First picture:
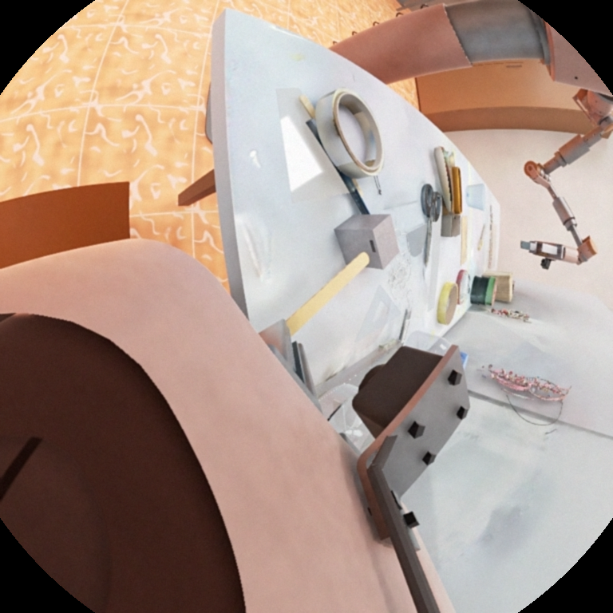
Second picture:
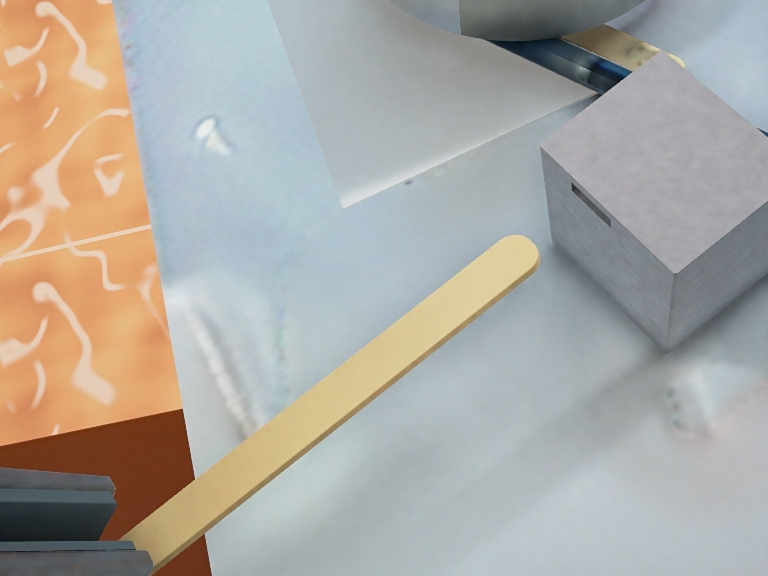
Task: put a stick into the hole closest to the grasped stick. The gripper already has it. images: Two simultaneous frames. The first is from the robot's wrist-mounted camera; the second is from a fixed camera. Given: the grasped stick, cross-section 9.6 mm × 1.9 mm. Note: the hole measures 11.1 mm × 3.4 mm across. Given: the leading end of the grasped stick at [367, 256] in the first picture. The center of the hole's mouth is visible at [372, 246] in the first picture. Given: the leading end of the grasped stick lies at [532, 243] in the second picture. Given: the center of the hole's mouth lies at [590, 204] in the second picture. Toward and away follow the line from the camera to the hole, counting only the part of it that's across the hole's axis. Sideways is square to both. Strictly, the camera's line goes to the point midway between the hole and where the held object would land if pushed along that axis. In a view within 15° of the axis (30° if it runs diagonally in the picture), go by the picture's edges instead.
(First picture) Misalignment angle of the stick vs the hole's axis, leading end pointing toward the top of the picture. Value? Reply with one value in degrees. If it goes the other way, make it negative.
-1.0
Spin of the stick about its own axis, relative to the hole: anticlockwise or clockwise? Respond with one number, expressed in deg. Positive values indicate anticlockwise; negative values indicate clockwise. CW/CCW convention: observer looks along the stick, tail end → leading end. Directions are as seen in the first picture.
+13.6
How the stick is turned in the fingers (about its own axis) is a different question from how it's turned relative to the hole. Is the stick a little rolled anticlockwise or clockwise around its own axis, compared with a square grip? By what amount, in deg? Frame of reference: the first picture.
0.6 degrees clockwise
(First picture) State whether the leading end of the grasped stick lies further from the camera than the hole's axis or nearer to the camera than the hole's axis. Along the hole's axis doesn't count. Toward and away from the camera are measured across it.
Nearer
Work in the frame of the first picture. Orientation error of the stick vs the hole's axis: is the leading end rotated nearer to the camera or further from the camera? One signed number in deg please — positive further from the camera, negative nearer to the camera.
-0.7
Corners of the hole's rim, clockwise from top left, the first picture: [369, 240], [372, 240], [376, 252], [372, 252]
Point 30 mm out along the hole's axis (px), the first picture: [351, 266]
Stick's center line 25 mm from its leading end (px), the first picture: [347, 273]
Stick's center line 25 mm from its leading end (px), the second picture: [427, 327]
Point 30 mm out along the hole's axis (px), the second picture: [467, 301]
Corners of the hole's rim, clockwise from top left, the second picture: [571, 181], [610, 219], [610, 228], [571, 190]
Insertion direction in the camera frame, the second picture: [0.79, -0.61, 0.10]
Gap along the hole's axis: 14.3 mm
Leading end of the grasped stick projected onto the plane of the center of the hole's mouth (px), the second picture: [591, 197]
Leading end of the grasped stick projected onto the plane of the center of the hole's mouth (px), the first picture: [376, 246]
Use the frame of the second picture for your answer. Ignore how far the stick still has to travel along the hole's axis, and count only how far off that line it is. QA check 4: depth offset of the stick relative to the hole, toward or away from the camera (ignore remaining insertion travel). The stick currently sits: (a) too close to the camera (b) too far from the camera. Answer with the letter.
a
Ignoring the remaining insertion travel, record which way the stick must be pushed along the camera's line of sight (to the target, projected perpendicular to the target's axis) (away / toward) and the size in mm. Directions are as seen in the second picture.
Away, 3.3 mm
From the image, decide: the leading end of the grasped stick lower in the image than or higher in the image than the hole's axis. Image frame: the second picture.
Higher
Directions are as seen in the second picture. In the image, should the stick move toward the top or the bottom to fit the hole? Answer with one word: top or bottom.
bottom
